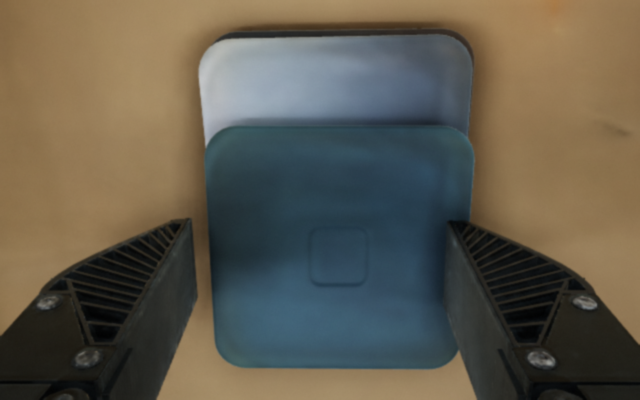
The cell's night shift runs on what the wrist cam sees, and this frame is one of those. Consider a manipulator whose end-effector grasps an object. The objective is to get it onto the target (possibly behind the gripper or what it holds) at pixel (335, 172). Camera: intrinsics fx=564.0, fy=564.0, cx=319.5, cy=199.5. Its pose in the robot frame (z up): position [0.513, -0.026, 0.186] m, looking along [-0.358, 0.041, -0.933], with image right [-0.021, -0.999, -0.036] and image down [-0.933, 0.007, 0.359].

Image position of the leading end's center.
(337, 252)
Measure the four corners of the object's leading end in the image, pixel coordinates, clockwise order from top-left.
(203, 125), (475, 125), (457, 366), (216, 364)
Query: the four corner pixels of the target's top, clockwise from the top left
(193, 40), (476, 35), (457, 286), (217, 286)
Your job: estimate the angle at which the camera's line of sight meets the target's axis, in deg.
18
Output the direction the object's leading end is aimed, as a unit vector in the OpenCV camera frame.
[0.01, -0.27, 0.96]
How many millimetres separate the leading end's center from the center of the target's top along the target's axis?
5.7 mm
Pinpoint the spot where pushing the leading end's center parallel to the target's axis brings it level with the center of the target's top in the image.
(338, 244)
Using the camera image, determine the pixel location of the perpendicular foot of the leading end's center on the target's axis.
(334, 179)
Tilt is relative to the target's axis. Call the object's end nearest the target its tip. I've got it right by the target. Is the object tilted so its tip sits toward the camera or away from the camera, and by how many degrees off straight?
Tip away from the camera, 5°
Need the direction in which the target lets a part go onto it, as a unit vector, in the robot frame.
[0.00, 0.00, -1.00]
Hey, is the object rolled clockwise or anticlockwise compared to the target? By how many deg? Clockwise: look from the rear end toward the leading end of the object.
1° clockwise
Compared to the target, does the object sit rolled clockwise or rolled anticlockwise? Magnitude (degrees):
1° clockwise
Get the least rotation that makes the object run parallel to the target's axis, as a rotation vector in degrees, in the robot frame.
[-1, -5, 0]
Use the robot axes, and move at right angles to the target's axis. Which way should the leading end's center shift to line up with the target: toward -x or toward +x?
+x
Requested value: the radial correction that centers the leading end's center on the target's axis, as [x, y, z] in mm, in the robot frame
[22.7, 0.6, 0.0]
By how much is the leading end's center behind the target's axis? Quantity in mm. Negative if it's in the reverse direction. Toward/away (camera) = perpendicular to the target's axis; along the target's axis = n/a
22.7
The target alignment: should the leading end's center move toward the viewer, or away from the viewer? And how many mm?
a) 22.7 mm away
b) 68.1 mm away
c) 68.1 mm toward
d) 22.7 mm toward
d
